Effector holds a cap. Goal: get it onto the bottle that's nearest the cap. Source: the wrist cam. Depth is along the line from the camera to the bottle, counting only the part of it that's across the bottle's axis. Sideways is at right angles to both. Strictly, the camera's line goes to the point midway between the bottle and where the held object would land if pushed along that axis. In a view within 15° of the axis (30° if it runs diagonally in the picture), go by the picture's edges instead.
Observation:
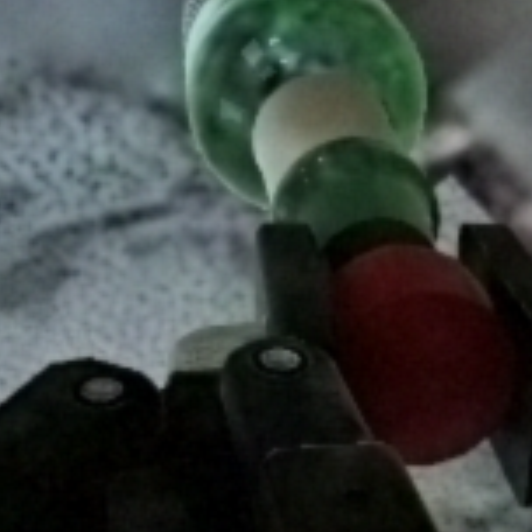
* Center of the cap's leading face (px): (398, 325)
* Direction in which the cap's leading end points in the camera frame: [0.00, -0.32, 0.95]
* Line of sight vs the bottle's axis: 27°
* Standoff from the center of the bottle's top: 11.5 mm
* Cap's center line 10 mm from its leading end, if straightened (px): (413, 363)
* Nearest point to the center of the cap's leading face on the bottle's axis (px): (391, 314)
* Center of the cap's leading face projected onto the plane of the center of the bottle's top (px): (383, 286)

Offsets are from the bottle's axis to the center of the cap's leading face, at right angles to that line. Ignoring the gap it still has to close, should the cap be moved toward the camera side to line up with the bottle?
Yes

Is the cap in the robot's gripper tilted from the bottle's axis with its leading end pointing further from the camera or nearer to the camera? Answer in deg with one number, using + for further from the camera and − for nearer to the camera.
+1
